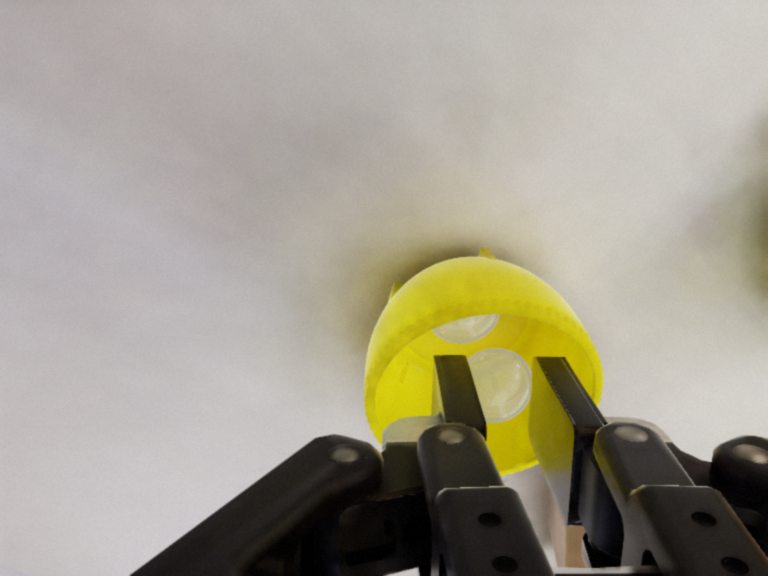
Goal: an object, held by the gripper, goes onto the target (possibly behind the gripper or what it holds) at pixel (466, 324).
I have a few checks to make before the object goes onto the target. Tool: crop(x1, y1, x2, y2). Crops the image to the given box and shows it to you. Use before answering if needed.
crop(380, 260, 570, 450)
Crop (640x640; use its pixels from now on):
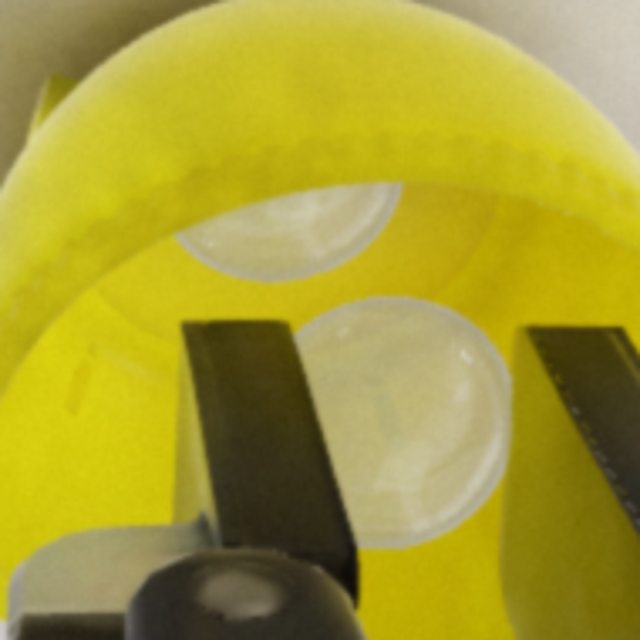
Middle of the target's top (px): (290, 216)
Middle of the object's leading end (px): (376, 404)
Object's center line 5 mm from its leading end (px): (388, 445)
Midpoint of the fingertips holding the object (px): (386, 454)
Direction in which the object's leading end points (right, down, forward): [-0.02, -0.45, 0.89]
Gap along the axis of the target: 22.6 mm
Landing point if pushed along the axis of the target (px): (325, 209)
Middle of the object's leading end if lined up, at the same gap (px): (337, 412)
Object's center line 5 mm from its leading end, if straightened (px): (389, 453)

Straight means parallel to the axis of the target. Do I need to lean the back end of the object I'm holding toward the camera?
No.
